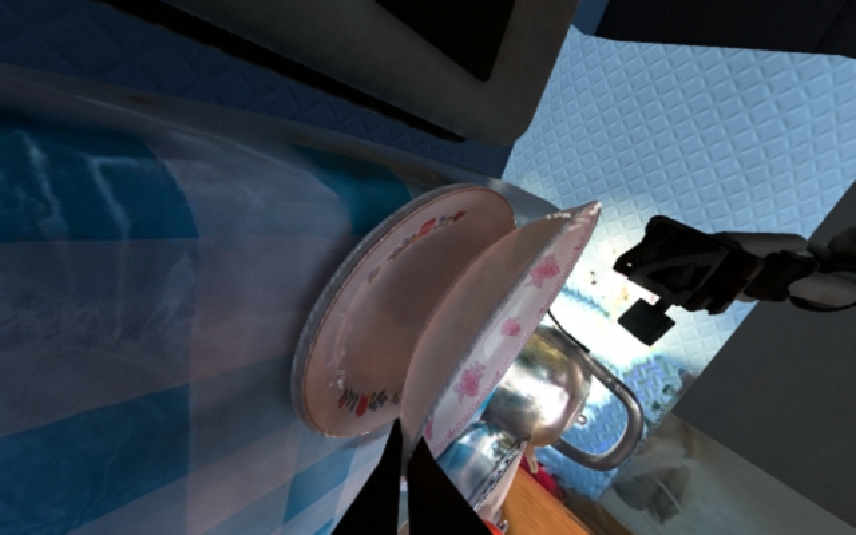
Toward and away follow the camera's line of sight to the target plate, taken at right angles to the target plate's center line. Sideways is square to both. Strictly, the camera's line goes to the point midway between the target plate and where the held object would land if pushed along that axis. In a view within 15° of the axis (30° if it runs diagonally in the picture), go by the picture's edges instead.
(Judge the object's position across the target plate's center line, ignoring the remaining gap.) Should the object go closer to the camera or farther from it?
Closer
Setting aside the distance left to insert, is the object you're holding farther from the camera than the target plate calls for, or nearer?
Farther
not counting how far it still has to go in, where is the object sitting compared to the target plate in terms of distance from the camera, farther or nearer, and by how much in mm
farther, 6 mm
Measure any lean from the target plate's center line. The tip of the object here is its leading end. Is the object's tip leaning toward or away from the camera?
It's leaning toward the camera.
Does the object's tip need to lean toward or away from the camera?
It needs to lean away from the camera.
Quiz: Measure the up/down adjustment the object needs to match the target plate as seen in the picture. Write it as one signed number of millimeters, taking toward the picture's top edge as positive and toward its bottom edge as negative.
-20 mm
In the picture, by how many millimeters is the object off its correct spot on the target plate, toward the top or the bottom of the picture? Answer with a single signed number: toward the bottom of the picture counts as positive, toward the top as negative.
-20 mm
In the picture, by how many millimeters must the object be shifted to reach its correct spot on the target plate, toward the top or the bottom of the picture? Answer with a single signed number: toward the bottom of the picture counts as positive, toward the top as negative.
+20 mm
